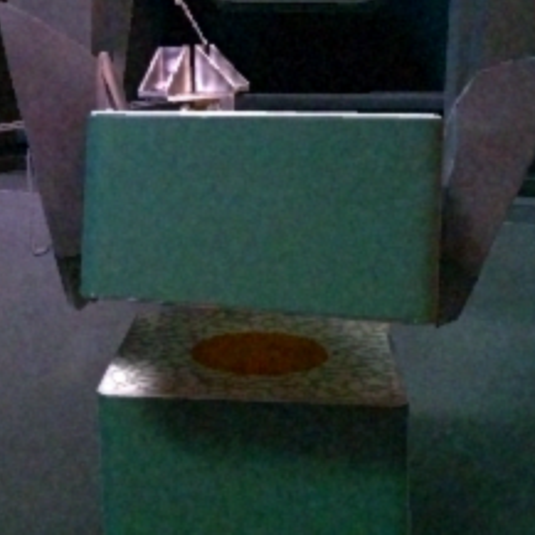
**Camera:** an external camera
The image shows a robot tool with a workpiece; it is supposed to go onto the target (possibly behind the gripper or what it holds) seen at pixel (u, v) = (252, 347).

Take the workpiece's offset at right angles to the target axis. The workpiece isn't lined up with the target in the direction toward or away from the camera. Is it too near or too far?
Too near
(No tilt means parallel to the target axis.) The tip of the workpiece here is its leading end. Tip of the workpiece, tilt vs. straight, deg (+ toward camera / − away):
11°
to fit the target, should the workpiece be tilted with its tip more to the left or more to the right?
right
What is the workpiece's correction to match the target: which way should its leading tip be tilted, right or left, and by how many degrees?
Right, 5 degrees
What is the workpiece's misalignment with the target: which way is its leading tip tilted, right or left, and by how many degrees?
Left, 5 degrees
